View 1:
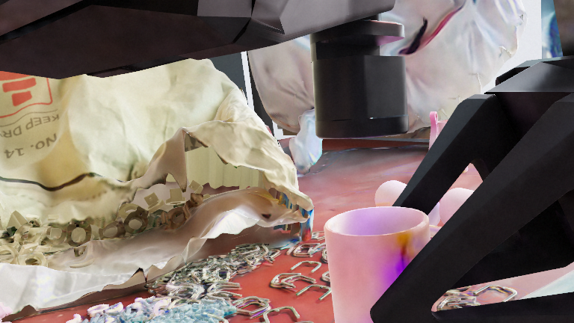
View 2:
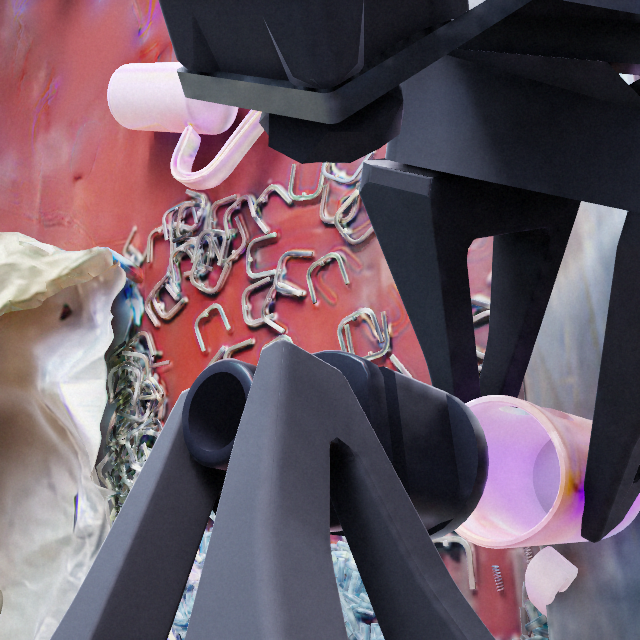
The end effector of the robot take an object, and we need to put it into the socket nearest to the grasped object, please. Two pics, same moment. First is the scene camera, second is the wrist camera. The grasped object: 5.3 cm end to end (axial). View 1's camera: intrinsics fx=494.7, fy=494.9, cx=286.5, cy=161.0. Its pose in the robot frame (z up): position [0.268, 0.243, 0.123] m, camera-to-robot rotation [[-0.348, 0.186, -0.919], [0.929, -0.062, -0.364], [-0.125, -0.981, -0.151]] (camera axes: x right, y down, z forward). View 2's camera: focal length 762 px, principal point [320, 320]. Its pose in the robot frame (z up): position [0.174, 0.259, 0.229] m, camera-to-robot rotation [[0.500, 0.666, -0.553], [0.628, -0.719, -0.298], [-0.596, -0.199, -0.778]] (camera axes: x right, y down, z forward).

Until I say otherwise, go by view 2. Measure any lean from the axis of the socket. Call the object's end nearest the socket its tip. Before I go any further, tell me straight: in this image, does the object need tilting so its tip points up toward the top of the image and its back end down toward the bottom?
Yes
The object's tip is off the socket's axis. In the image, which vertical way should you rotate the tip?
Up
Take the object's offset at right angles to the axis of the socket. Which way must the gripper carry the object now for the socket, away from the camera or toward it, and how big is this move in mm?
Toward the camera, 2 mm.
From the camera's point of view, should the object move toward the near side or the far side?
Toward the near side.
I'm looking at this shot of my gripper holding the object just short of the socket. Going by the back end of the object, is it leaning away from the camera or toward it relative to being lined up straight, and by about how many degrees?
Away from the camera, 2°
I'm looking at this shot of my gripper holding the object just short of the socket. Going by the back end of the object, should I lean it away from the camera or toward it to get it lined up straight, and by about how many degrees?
Toward the camera, 2°
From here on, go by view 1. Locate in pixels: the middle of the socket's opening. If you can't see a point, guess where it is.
[375, 220]
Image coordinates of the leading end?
[362, 135]
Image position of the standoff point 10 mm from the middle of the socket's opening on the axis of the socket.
[371, 187]
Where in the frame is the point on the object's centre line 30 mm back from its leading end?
[356, 32]
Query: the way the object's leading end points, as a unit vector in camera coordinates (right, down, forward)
[0.07, 0.99, 0.10]
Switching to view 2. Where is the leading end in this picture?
[421, 463]
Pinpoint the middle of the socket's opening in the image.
[492, 469]
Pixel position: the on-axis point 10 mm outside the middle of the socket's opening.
[471, 467]
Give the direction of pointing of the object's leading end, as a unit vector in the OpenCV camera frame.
[0.61, 0.27, 0.75]
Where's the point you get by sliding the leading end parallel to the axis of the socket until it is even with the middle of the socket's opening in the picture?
[482, 469]
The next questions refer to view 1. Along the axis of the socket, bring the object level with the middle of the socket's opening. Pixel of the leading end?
[370, 218]
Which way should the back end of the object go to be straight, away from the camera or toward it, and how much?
Toward the camera, 4 degrees.
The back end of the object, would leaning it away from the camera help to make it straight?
No
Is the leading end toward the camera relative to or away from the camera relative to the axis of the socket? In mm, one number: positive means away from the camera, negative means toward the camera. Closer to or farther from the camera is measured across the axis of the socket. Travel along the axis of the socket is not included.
+2
